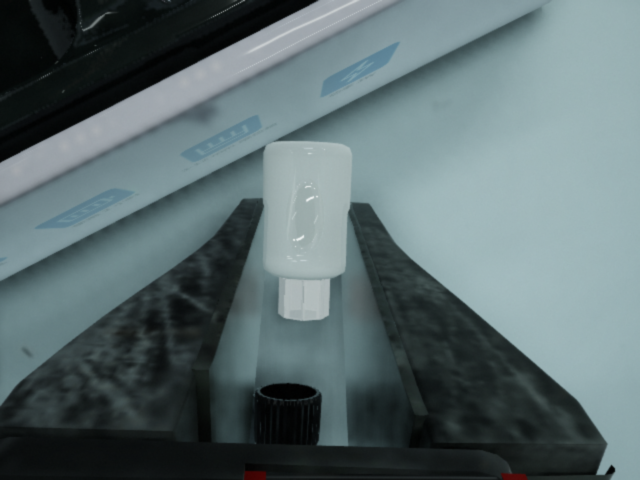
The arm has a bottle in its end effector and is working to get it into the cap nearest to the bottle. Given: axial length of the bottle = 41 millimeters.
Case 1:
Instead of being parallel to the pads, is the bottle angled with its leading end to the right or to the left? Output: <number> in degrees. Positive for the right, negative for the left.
0

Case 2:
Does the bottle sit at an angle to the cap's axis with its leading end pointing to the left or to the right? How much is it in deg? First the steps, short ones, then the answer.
Leading end at (303, 314)
30 mm back along its center line: (307, 190)
If it were straight, that would be at (308, 190)
The difference has a component of 1.7 px to the left
At about 4.17 px/mm, that's 1.7 / 4.17 = 0.4 mm
Its back end leans asin(0.4 / 30) = 1° that way, so its leading end points to the right
Final answer: 1 deg right

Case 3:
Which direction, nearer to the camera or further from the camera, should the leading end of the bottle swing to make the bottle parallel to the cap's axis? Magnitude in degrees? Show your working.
If it were straight, the bottle would be seen about 82° from end-on
It's seen about 76° from end-on
Its back end leans 82 - 76 = 6° nearer to the camera, so its leading end points further from the camera
Final answer: 6 deg nearer

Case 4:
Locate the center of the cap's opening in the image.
(288, 391)

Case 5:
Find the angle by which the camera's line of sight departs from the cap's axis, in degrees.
74

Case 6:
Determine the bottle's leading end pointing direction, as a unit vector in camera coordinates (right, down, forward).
[-0.03, 0.99, 0.11]

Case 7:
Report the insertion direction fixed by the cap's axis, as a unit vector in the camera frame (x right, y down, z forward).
[-0.04, 1.00, 0.00]

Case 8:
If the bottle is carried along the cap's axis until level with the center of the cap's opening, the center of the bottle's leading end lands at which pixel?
(300, 391)
